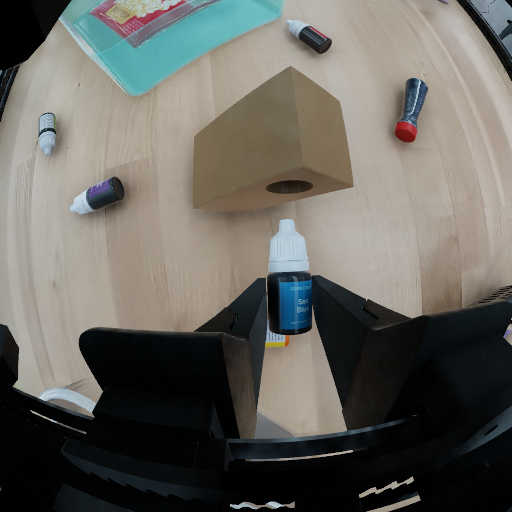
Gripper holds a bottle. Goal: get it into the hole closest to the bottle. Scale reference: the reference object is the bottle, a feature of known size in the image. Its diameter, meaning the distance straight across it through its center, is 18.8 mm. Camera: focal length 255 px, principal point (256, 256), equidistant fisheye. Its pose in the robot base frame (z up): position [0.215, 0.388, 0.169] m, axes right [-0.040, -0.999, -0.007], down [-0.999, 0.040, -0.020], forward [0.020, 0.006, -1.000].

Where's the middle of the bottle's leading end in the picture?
(286, 219)
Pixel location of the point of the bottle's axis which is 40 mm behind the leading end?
(290, 313)
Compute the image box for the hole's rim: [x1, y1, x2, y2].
[265, 180, 313, 193]
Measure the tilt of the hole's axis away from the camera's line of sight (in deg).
74 degrees
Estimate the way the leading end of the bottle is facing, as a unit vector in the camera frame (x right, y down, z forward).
[-0.04, -1.00, 0.02]
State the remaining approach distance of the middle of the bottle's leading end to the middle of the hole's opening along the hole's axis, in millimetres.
15.2 mm
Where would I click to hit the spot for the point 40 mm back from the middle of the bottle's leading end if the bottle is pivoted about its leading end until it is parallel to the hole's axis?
(290, 313)
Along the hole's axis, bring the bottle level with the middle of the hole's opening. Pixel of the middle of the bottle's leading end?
(284, 185)
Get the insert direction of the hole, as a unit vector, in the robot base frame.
[1.00, 0.00, 0.00]
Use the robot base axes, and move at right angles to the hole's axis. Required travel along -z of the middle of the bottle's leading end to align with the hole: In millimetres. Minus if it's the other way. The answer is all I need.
3.0
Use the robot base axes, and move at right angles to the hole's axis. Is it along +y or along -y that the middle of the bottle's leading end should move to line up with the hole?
-y
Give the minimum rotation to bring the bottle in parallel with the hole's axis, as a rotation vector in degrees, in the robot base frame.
[0, 0, 0]
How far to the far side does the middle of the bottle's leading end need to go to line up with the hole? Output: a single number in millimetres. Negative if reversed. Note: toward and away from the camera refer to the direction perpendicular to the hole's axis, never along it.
3.3
